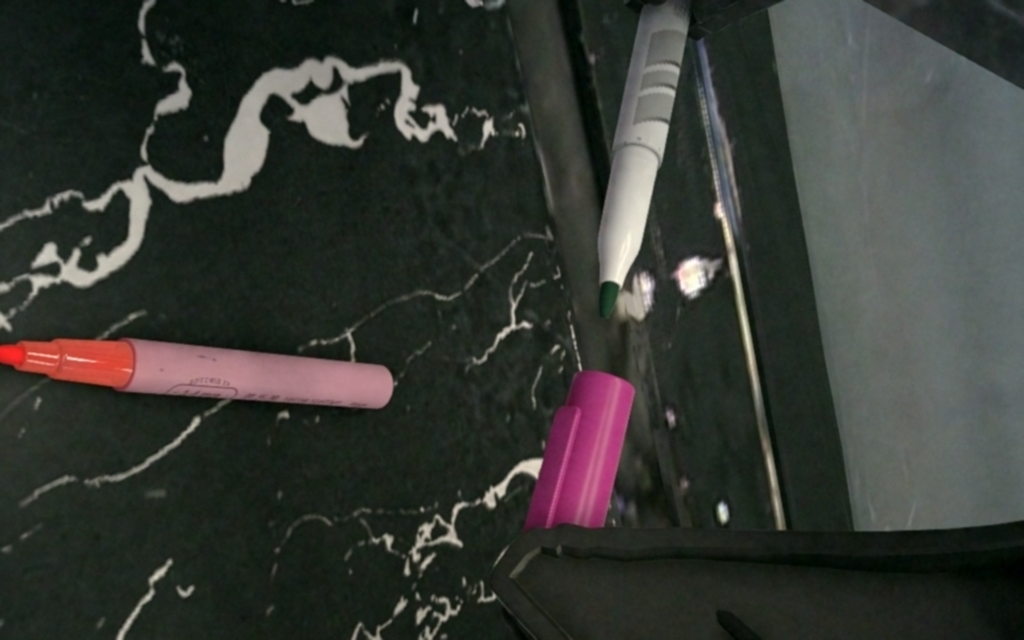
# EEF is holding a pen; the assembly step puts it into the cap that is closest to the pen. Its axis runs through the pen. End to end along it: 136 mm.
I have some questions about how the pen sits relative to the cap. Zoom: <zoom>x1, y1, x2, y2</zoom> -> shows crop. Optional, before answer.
<zoom>440, 190, 730, 480</zoom>
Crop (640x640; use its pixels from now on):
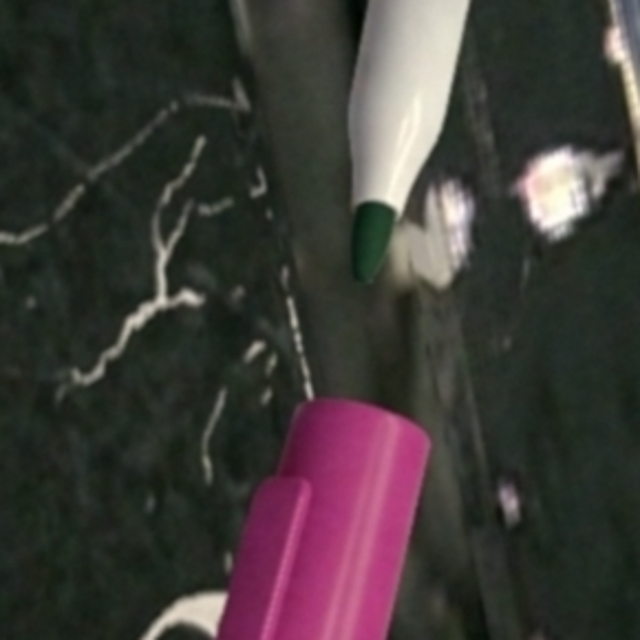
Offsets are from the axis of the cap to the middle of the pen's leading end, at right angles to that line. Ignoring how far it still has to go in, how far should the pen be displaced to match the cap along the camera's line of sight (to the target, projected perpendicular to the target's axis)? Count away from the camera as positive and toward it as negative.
-3.3 mm
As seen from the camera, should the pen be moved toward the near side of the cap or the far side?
near
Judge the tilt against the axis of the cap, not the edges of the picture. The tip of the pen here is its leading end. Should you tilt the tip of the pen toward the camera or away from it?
away
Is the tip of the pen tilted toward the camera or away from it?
toward
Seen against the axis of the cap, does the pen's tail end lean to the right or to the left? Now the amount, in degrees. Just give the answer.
left, 3°
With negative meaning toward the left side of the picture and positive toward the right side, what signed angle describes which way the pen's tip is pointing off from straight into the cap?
+3°
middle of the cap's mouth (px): (362, 426)
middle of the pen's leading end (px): (361, 282)
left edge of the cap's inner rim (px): (304, 411)
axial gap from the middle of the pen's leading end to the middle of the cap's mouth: 12.9 mm
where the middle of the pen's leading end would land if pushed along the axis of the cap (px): (323, 429)
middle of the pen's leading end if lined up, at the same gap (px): (400, 277)
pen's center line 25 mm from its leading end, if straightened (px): (430, 15)
